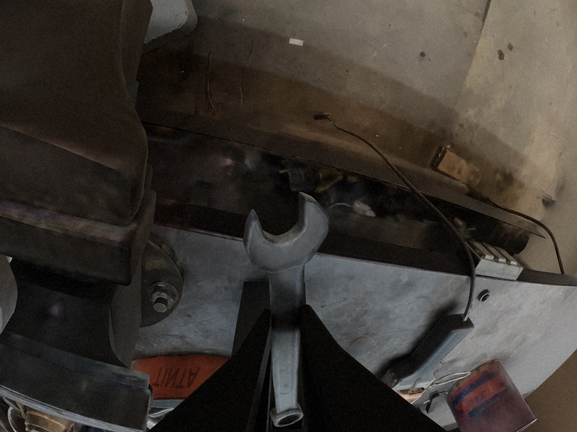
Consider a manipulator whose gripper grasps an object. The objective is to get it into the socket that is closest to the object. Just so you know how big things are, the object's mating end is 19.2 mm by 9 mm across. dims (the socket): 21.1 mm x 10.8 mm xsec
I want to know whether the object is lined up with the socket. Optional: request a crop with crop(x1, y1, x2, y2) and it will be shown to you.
crop(240, 332, 340, 432)
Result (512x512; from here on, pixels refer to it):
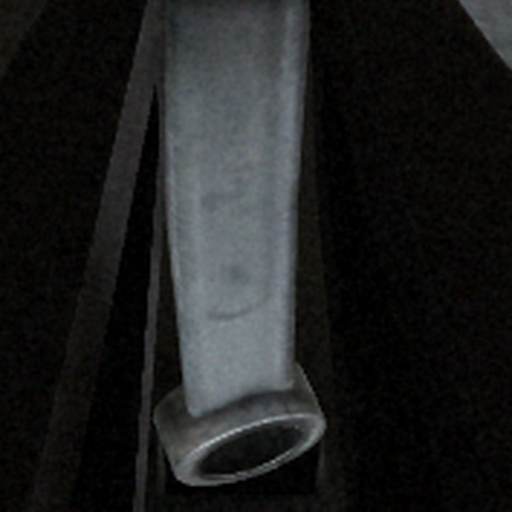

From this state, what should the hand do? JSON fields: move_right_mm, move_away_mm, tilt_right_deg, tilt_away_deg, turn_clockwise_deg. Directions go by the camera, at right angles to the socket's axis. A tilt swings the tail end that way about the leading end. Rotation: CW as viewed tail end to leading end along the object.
{"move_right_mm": 0.3, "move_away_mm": 0.1, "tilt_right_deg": 0, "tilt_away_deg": 0, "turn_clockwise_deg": 21}
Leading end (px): (239, 449)
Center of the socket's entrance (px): (241, 457)
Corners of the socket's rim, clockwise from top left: (159, 419), (324, 421), (325, 494), (155, 493)
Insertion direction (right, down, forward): [-0.01, 0.86, 0.50]
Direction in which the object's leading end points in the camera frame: [-0.01, 0.87, 0.50]
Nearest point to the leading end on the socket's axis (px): (241, 448)
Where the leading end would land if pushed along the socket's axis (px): (238, 458)
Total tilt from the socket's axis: 0 deg
